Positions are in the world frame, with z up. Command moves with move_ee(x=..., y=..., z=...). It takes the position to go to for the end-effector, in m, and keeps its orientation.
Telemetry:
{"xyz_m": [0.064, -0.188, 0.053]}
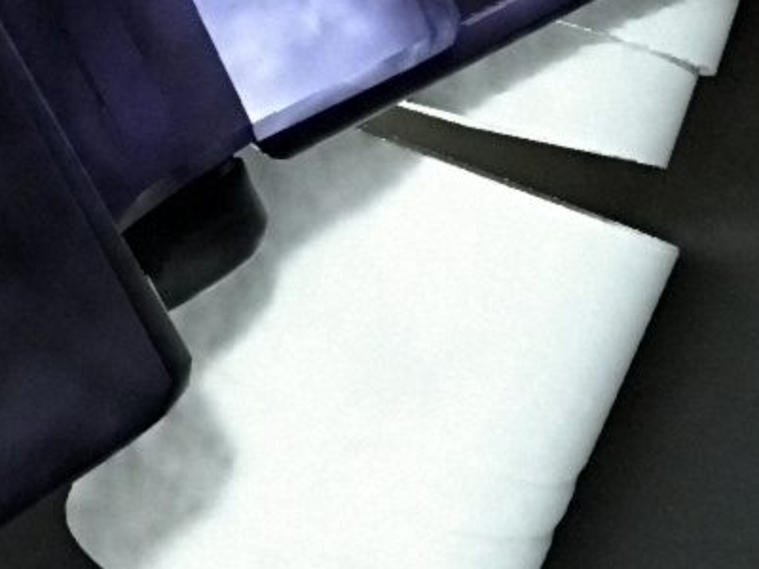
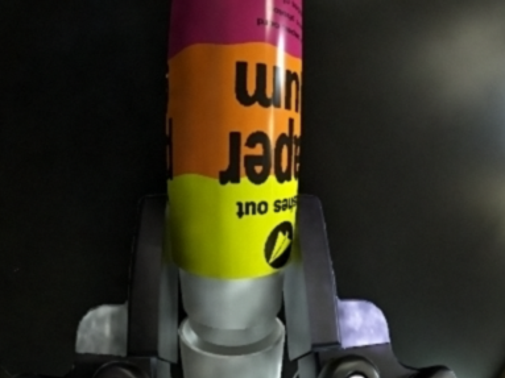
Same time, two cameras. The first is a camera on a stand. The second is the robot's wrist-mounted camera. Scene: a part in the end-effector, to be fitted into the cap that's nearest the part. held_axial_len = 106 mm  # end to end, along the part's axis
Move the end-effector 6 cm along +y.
move_ee(x=0.064, y=-0.128, z=0.053)
